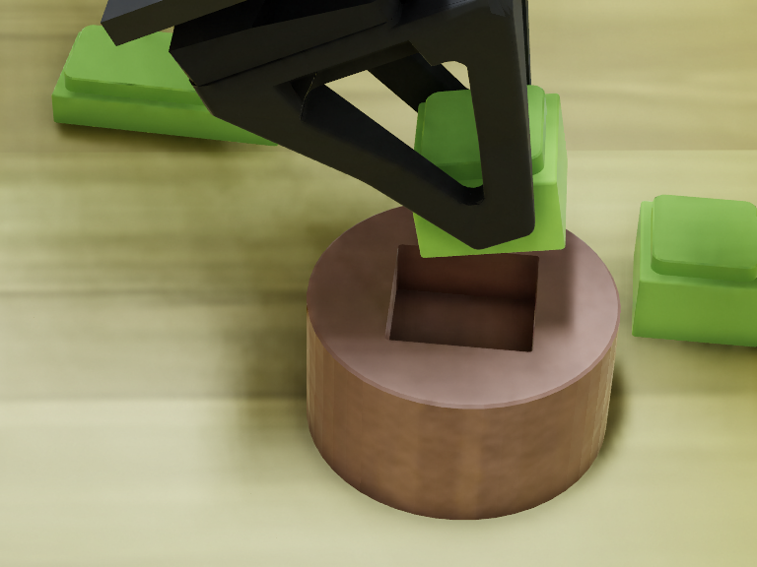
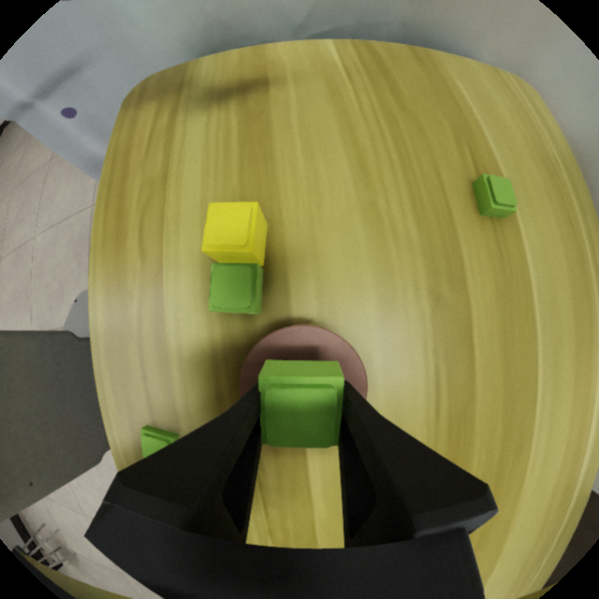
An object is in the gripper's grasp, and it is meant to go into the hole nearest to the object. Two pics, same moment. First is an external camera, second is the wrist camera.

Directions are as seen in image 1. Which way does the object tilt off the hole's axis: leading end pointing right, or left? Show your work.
Leading end at (495,207)
10 mm back along its center line: (490,173)
If it were straight, that would be at (498,172)
The difference has a component of 7.9 px left
At about 4.53 px/mm, that's 7.9 / 4.53 = 1.7 mm
Its tail end leans asin(1.7 / 10) = 10° that way, so its leading end points right
So: Right
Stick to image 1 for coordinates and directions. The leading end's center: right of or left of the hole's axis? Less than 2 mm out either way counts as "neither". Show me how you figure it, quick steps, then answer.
Leading end at (495,207), hole at (463,296)
Gap along the axis ≈ 27.2 mm
Pushed straight in, it lands at (488,298)
Its miss has a component of 24.8 px right
Scale that way ≈ 4.32 px/mm
Offset = 24.8 / 4.32 = 5.7 mm
So: Right
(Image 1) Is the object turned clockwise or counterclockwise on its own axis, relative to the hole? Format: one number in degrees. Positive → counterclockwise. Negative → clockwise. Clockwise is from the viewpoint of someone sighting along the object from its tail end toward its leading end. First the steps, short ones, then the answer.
Across its leading end, its midline runs from (425,212) to (566,203)
Matched to the hole, that would run from (425,211) to (566,204)
So it's rolled about 1° counterclockwise
So: 1
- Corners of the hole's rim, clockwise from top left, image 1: (398,244), (539,256), (532,352), (384,339)
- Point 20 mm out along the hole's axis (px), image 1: (468,230)
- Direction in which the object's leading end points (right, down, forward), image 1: [0.15, 0.74, 0.65]
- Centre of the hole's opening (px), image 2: (302,390)
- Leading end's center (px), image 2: (301,393)
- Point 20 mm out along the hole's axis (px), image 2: (301,400)
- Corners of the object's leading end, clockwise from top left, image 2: (265,359), (338,360), (334,422), (267,421)
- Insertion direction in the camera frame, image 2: [0.04, 0.08, 1.00]
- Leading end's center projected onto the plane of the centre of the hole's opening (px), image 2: (302,380)
